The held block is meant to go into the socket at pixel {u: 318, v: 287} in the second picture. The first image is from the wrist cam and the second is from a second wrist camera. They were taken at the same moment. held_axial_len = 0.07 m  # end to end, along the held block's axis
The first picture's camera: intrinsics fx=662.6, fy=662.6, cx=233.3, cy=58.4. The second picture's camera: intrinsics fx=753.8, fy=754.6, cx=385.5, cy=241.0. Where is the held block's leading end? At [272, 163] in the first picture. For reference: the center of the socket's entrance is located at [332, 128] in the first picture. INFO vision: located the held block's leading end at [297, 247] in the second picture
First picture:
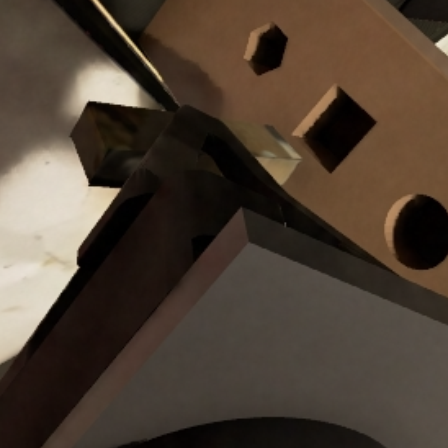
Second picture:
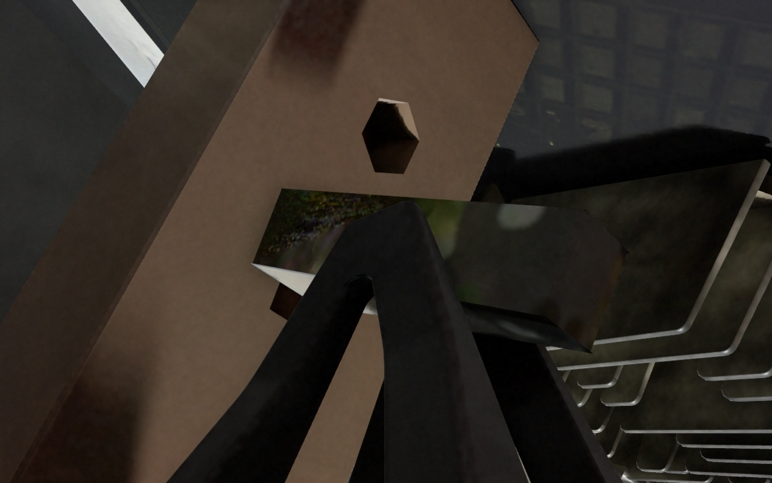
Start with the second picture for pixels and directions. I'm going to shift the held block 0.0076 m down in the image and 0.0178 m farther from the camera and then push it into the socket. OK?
No. Tilt the held block's tail end 2° down in the image and 4° farther from the camera, pivoting on its leading end. Then make that move, and push it straight in.
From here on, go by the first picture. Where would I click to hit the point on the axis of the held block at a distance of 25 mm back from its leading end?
[215, 157]
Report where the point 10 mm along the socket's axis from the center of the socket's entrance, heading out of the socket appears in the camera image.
[314, 123]
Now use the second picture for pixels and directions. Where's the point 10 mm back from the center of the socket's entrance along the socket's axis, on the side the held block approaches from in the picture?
[347, 294]
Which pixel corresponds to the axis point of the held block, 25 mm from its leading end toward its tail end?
[376, 256]
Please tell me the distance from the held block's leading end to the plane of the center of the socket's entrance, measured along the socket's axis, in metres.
0.0109
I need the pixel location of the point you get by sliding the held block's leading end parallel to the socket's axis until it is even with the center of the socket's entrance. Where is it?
[265, 242]
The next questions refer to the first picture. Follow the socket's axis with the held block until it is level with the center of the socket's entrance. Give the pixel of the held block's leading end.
[292, 167]
